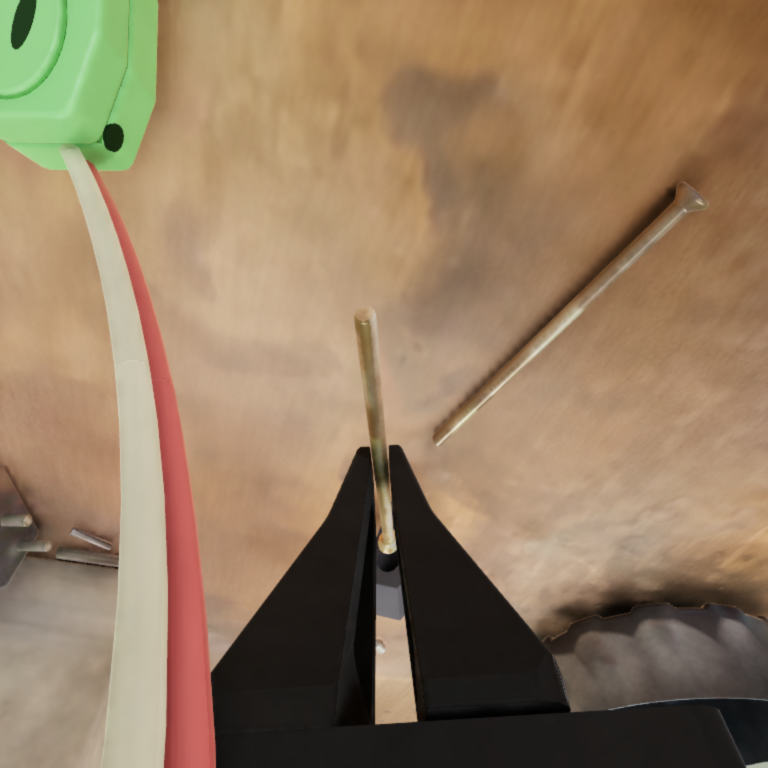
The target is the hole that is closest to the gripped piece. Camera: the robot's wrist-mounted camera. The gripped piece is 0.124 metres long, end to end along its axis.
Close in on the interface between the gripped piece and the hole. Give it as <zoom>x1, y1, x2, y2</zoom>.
<zoom>320, 440, 500, 620</zoom>
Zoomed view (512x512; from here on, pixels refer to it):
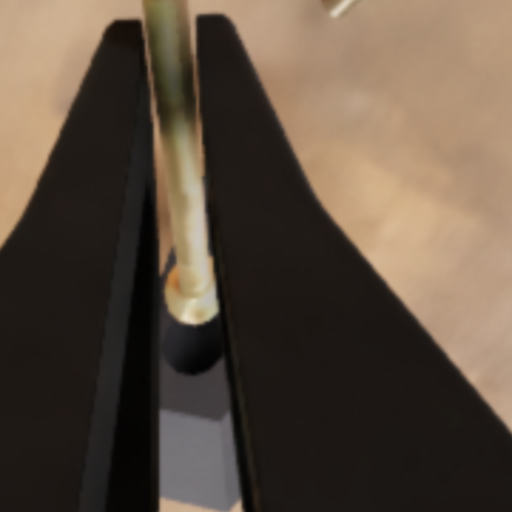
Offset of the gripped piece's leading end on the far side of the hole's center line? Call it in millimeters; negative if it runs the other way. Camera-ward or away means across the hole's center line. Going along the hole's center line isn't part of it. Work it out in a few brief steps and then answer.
Leading end at (196, 292), hole at (194, 342)
Gap along the axis ≈ 19.0 mm
Pushed straight in, it lands at (203, 365)
Its miss has a component of 23.4 px nearer to the camera
Scale that way ≈ 6.55 px/mm
Offset = 23.4 / 6.55 = 3.6 mm
Answer: -3.6
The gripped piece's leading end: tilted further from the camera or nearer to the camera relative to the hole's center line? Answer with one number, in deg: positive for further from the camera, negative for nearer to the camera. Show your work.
Leading end at (196, 292)
50 mm back along its center line: (179, 134)
If it were straight, that would be at (171, 43)
The difference has a component of 83.8 px nearer to the camera
At about 7.42 px/mm, that's 83.8 / 7.42 = 11.3 mm
Its rear end leans asin(11.3 / 50) = 13° that way, so its leading end points further from the camera
Answer: 13
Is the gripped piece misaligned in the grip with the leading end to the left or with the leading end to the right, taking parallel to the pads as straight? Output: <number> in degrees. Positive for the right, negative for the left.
-1
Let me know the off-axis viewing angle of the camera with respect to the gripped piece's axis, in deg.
18°
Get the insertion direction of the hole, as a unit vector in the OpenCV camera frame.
[0.06, 0.75, 0.66]
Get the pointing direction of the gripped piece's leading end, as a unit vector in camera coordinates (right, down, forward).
[0.04, 0.58, 0.81]
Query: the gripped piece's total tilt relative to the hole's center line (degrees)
13°
